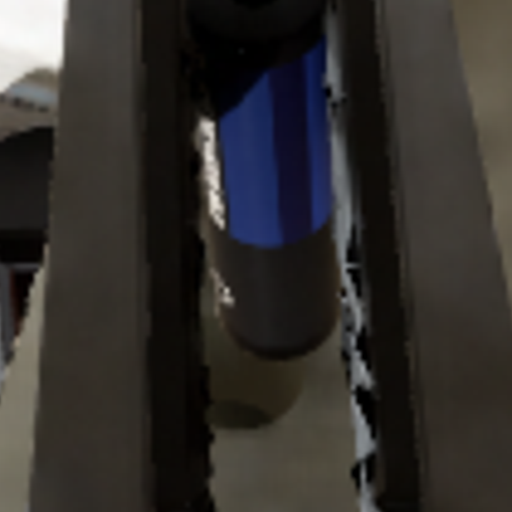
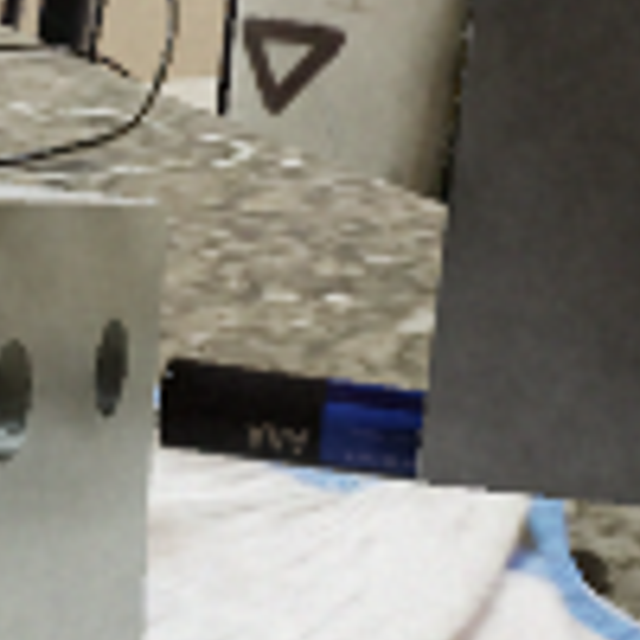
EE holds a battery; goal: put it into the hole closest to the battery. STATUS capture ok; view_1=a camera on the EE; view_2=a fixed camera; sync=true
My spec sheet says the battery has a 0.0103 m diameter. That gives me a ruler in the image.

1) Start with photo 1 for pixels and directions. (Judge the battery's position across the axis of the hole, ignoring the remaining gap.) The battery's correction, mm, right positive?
-2.9 mm
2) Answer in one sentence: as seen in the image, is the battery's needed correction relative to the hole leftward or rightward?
Its needed correction is leftward.
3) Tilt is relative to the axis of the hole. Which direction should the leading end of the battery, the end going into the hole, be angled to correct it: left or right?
left
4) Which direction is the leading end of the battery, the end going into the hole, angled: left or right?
right
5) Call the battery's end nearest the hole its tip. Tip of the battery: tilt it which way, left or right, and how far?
6.2° to the left
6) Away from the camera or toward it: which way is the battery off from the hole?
away
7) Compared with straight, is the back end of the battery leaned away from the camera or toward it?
Away from the camera
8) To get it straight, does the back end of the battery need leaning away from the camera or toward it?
Toward the camera
